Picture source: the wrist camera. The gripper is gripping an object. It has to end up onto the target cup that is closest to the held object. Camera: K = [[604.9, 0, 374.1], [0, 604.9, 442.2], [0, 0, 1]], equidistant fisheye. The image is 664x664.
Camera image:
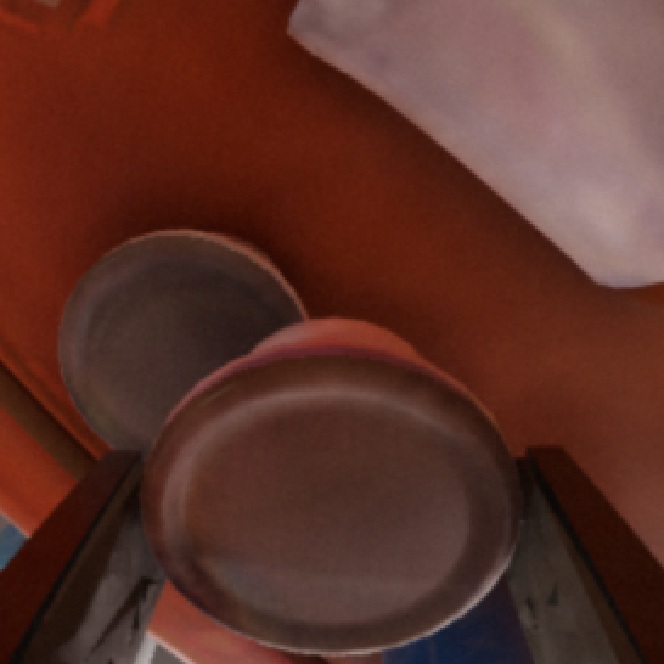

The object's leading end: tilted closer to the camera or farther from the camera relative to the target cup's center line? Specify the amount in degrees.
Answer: 1 degree farther

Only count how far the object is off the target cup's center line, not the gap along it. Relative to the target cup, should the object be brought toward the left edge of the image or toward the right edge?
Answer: It should be brought toward the left edge.

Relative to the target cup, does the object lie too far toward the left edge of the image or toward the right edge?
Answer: It lies too far toward the right edge.

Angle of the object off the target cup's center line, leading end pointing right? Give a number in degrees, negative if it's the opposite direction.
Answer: 0
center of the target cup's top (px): (178, 370)
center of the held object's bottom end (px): (334, 416)
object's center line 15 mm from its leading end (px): (332, 480)
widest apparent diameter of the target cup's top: 266 px
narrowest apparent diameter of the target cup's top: 234 px
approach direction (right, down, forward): [-0.04, -0.55, 0.83]
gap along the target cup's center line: 7.4 mm
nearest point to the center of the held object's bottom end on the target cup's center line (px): (166, 394)
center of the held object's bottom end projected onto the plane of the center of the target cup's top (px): (335, 391)
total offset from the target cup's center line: 23.9 mm
